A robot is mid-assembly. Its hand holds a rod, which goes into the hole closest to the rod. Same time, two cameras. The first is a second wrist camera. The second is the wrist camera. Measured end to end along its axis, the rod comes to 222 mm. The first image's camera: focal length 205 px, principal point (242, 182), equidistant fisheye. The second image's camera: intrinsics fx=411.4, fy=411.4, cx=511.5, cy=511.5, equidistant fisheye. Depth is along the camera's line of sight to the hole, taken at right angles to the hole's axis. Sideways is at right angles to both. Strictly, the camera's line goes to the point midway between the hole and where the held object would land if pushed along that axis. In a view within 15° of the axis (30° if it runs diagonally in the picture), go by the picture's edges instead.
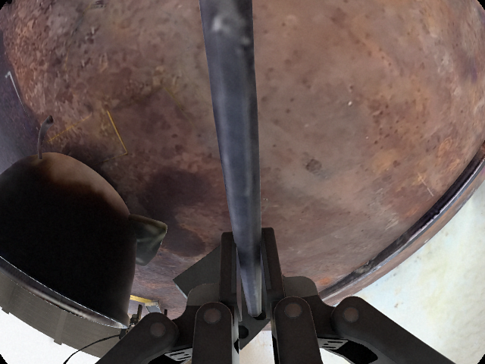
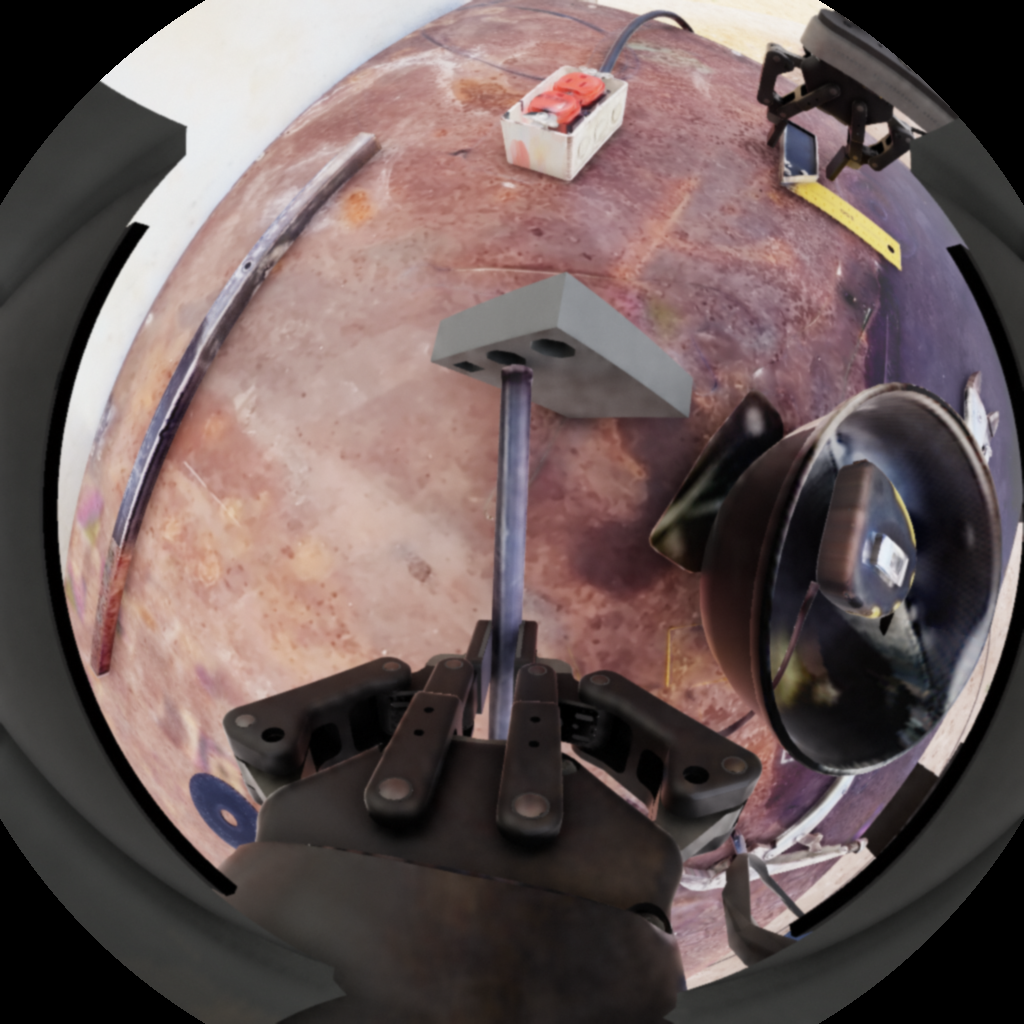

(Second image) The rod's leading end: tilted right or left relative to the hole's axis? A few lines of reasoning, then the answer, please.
Leading end at (517, 367)
50 mm back along its center line: (512, 494)
If it were straight, that would be at (493, 492)
The difference has a component of 18.4 px right
At about 2.63 px/mm, that's 18.4 / 2.63 = 7.0 mm
Its tail end leans asin(7.0 / 50) = 8° that way, so its leading end points left
=> left
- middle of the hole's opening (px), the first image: (259, 312)
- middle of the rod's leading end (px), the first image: (254, 311)
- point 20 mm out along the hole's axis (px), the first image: (262, 307)
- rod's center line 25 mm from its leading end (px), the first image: (253, 303)
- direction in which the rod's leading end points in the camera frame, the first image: [0.07, 0.78, 0.62]
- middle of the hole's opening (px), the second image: (505, 358)
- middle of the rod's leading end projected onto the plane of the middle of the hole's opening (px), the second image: (518, 361)
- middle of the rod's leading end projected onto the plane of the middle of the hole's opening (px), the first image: (254, 311)
